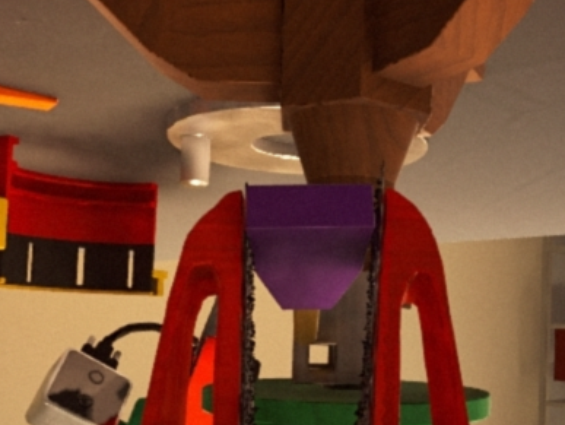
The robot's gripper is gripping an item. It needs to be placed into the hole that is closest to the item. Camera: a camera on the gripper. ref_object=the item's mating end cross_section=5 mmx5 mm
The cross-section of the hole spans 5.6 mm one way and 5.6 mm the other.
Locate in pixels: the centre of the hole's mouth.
(321, 357)
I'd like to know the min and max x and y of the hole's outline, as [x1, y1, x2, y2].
[308, 344, 335, 371]
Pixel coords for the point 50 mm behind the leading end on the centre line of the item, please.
(307, 265)
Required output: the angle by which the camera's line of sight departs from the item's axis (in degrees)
13°
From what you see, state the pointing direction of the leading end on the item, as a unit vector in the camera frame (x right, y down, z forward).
[-0.05, 0.28, 0.96]
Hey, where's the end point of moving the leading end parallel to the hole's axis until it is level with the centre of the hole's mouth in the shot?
(304, 335)
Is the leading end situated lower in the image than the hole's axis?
no
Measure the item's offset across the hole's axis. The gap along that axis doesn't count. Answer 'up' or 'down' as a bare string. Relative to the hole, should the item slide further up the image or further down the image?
down
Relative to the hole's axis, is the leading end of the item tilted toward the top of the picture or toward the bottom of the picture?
down
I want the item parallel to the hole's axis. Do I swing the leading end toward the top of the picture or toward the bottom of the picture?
up
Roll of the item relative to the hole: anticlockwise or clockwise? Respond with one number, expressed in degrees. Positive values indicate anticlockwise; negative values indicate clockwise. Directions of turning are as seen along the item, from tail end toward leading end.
3
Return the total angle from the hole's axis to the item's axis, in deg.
14°
